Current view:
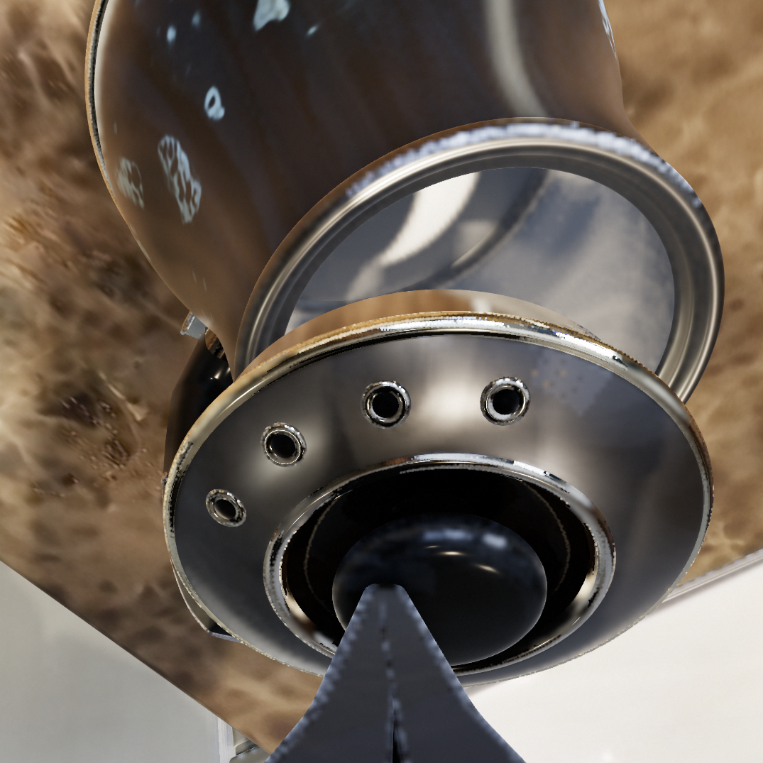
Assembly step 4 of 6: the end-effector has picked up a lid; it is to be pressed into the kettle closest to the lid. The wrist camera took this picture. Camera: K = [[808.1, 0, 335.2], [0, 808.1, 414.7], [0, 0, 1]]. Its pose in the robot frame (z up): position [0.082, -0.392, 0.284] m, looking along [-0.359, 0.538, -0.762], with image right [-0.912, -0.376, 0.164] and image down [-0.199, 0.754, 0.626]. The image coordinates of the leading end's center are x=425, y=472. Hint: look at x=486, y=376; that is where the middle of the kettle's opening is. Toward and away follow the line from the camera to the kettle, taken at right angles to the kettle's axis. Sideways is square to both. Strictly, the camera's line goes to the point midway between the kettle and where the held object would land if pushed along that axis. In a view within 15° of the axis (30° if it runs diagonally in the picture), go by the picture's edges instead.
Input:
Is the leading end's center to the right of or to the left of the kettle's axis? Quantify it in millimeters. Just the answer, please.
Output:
Left, 16 mm
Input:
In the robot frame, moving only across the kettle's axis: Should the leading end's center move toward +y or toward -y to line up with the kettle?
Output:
-y
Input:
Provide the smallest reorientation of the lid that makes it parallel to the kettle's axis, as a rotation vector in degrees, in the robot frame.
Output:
[5, -9, 0]
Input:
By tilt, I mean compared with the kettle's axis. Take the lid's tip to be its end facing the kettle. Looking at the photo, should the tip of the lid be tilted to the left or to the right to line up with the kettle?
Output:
To the left.
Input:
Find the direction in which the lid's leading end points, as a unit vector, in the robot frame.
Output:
[-0.15, -0.09, -0.98]
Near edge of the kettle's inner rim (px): x=410, y=180
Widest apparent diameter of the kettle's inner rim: 475 px
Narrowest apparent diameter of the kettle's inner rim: 354 px
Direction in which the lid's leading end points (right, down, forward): [0.01, -0.65, 0.76]
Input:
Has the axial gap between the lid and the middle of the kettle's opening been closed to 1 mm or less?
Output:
No
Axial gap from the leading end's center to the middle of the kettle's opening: 22 mm
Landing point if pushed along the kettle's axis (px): x=396, y=391
